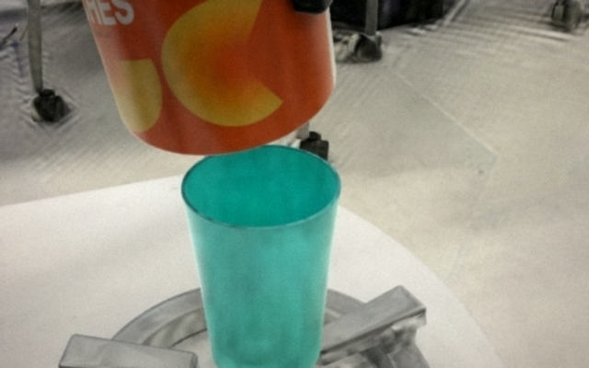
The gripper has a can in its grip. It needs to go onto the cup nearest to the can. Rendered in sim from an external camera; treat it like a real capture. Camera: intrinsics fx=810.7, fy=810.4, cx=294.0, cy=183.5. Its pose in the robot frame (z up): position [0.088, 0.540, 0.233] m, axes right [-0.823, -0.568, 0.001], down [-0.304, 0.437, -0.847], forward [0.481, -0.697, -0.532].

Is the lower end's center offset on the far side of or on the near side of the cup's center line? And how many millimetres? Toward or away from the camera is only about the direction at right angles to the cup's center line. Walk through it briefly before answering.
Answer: Lower end at (227, 87), cup at (261, 182)
Gap along the axis ≈ 26.6 mm
Pushed straight on, it lands at (231, 164)
Its miss has a component of 19.3 px to the far side
Scale that way ≈ 1.68 px/mm
Offset = 19.3 / 1.68 = 11.5 mm
So: far side, 11.5 mm
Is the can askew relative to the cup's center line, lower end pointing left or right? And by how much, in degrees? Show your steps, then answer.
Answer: Lower end at (227, 87)
20 mm back along its center line: (215, 29)
If it were straight, that would be at (224, 23)
The difference has a component of 9.8 px left
At about 3.54 px/mm, that's 9.8 / 3.54 = 2.8 mm
Its back end leans asin(2.8 / 20) = 8° that way, so its lower end points right
So: right, 8 deg
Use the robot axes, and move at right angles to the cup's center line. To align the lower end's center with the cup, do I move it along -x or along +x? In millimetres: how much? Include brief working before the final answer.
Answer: Move right ≈ 9.0 mm, along [-0.78, -0.62, 0.00]
Move to the far side ≈ -11.5 mm, along [0.62, -0.78, 0.00]
x: 9.0 × -0.78 + -11.5 × 0.62 = -14.2 mm
So: -x, 14.2 mm
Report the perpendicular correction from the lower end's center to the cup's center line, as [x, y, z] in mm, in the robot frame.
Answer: [-14.2, 3.4, 0.0]
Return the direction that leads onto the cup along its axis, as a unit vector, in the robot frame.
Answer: [0.00, 0.00, -1.00]
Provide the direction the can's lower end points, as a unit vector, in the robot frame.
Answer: [-0.01, -0.21, -0.98]
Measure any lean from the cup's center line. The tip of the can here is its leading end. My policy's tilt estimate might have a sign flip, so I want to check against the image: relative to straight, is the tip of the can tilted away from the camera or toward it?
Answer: The tip is tilted away from the camera.
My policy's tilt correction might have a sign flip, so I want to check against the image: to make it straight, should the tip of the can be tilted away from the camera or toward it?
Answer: The tip should be tilted toward the camera.
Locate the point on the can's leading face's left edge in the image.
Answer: (120, 103)
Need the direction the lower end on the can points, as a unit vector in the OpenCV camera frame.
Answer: [0.13, 0.74, 0.66]
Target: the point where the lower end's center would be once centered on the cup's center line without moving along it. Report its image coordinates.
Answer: (259, 104)
